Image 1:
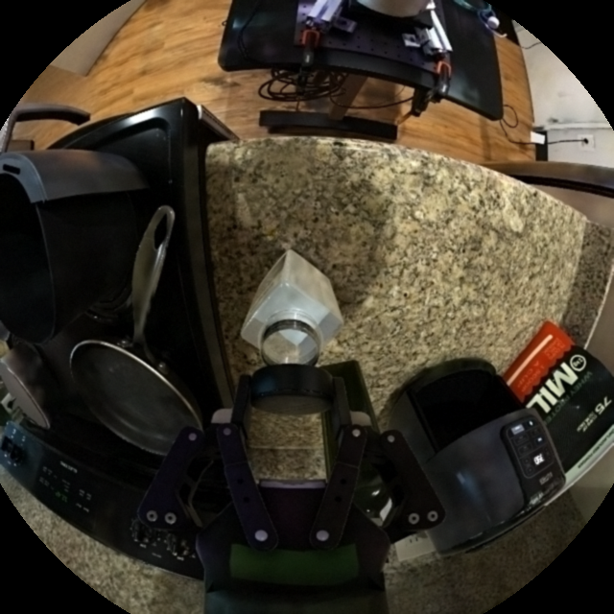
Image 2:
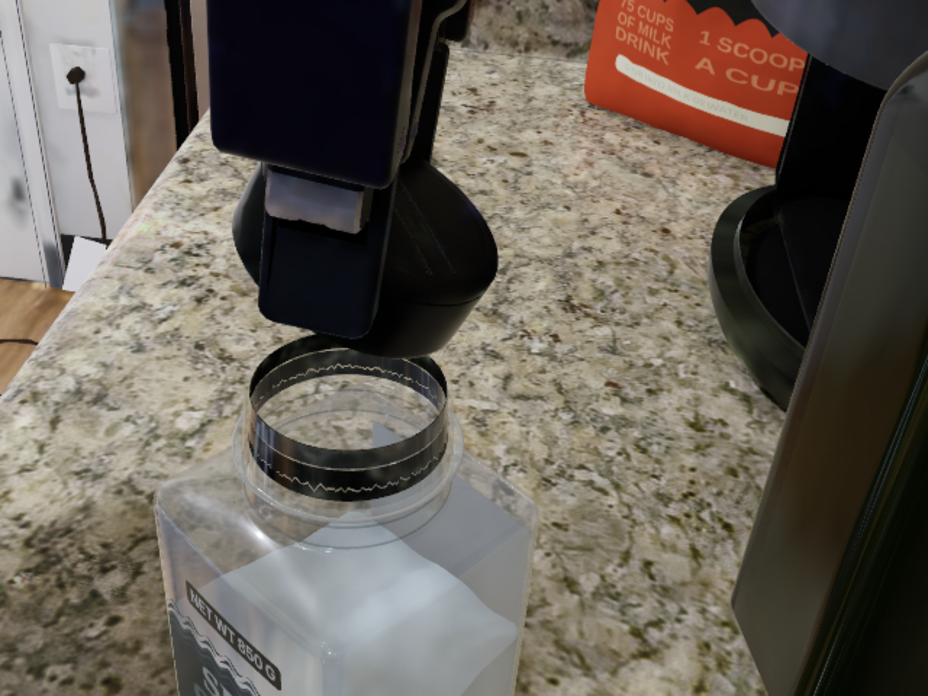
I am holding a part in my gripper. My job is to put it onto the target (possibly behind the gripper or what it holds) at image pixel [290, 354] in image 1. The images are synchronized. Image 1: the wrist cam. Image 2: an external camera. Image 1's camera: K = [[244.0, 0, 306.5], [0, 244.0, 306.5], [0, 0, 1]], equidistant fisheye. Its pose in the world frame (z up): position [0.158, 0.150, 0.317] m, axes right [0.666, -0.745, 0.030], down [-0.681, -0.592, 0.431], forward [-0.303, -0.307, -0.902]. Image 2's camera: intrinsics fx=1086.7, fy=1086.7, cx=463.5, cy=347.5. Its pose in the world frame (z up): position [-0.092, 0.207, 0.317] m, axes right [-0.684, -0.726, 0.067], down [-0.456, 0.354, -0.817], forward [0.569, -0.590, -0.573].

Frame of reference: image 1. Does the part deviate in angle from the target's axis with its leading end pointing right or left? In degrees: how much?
1° left

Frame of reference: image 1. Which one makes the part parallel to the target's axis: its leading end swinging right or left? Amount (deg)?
1° right

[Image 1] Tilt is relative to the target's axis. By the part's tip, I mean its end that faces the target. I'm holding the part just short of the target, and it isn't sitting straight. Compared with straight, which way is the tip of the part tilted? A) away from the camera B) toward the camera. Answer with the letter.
B

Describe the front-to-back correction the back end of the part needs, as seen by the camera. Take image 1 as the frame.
Leaning toward the camera

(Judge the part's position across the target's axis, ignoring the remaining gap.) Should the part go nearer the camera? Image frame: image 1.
No
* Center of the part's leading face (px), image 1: (292, 379)
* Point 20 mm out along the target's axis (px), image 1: (289, 370)
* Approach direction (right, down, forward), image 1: [-0.03, -0.43, 0.90]
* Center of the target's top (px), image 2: (349, 386)
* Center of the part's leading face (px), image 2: (348, 268)
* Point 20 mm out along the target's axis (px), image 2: (350, 314)
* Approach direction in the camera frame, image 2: [-0.07, 0.82, 0.57]
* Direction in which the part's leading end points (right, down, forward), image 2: [-0.50, 0.68, 0.54]
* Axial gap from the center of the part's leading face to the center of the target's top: 31 mm
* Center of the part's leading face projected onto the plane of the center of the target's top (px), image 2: (347, 380)
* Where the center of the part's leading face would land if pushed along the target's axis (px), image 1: (292, 353)

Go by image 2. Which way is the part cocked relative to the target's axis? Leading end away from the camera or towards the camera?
Away

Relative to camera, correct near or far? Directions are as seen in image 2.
Near

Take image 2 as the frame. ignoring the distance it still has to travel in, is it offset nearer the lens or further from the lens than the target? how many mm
further from the lens, 2 mm
